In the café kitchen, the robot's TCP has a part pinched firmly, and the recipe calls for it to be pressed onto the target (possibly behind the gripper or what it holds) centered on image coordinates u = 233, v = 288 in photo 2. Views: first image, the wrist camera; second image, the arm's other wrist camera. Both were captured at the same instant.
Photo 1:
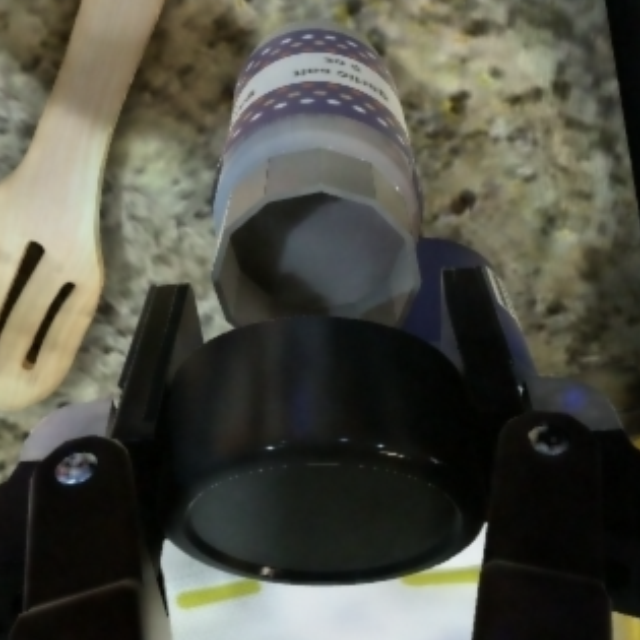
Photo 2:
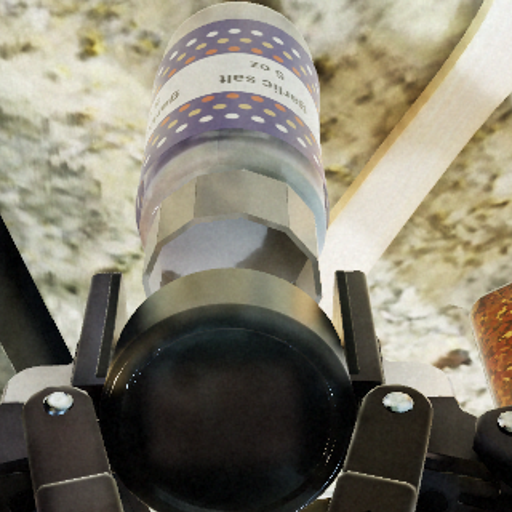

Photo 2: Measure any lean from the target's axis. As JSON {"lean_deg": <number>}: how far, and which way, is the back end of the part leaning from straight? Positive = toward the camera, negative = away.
{"lean_deg": 17}
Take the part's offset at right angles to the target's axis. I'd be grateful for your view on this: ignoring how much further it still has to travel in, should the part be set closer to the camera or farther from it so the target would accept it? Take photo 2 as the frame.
farther
